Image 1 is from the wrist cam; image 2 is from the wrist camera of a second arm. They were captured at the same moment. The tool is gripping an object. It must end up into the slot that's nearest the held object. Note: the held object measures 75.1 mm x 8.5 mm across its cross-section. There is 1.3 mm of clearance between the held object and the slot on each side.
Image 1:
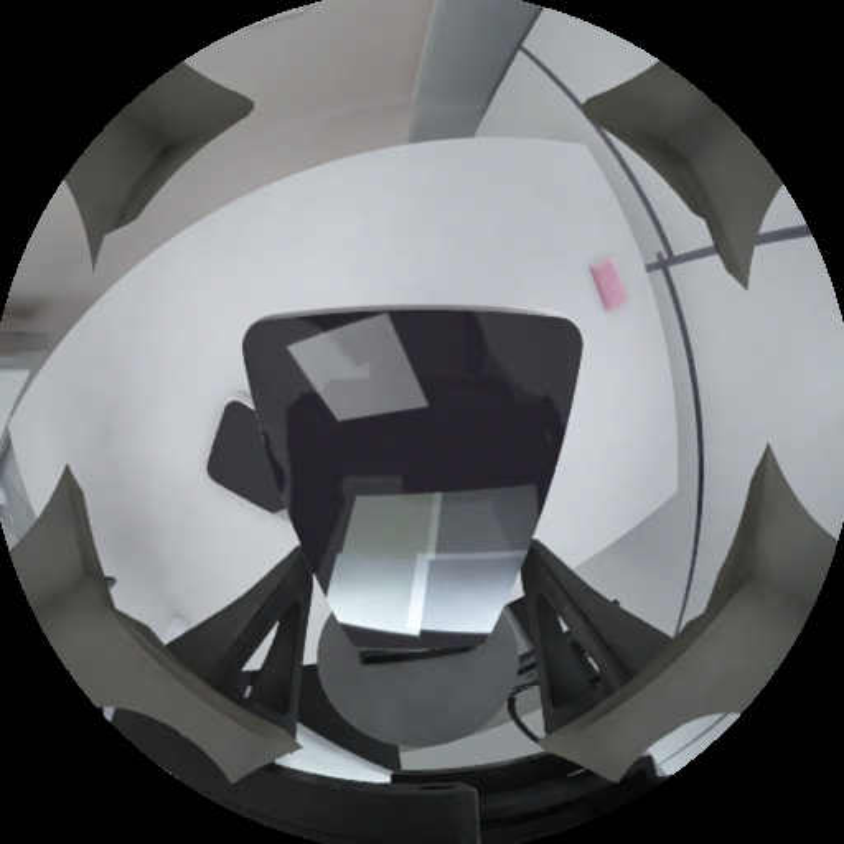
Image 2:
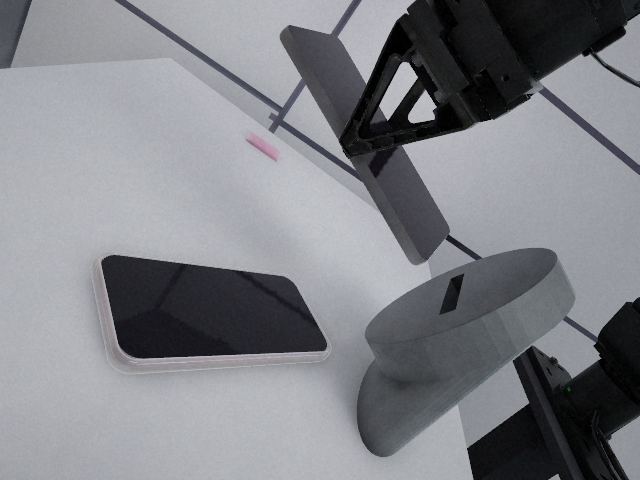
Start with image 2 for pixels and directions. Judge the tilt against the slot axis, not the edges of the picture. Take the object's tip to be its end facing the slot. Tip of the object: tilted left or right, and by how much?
Right by 3°
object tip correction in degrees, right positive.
-3
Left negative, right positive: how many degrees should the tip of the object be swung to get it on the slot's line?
-3°
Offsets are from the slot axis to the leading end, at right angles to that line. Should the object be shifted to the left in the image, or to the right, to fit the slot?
It should be shifted to the left.
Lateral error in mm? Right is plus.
2.0 mm
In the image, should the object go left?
Yes
